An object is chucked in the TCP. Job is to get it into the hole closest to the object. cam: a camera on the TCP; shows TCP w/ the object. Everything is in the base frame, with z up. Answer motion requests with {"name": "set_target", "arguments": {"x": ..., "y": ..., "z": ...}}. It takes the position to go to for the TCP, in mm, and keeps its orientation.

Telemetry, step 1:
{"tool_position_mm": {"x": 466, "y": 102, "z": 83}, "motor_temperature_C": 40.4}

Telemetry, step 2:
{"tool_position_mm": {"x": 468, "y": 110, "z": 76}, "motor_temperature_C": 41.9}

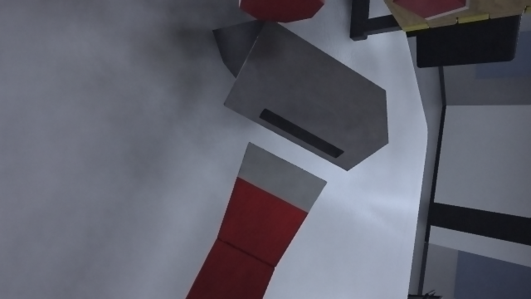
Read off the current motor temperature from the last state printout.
41.9 C
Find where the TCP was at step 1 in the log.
{"x": 466, "y": 102, "z": 83}
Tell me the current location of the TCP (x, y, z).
{"x": 468, "y": 110, "z": 76}
